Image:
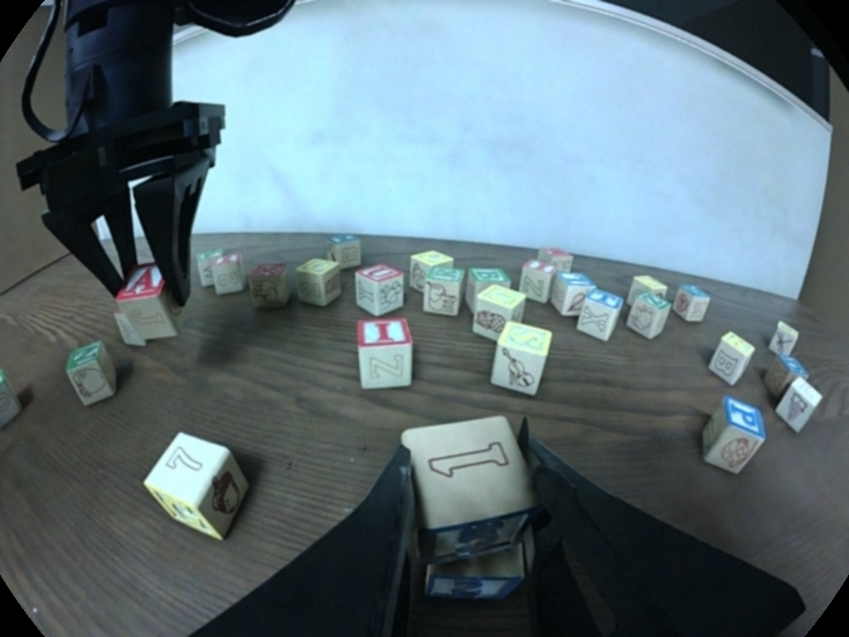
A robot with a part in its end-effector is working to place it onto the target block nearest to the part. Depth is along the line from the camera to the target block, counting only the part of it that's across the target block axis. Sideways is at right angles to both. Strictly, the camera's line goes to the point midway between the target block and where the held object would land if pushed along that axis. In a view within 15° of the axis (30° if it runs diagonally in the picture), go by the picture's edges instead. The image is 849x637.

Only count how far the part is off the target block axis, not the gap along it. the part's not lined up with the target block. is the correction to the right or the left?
to the right
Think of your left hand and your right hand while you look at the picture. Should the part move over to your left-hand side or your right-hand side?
It should move over to the right-hand side.
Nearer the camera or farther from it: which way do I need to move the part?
Nearer the camera.
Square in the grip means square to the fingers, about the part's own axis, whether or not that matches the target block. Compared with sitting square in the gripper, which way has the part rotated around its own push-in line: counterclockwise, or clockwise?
It has rotated counterclockwise, by 10 degrees.
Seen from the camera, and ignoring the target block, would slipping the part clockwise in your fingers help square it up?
Yes
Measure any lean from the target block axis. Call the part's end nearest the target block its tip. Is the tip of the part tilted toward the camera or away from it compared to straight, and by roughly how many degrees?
Away from the camera, 4°
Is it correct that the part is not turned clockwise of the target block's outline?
Yes
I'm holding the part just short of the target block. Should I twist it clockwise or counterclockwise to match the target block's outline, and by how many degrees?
Clockwise, 15 degrees.
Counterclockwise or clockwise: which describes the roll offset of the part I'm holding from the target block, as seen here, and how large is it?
Counterclockwise, 15°.
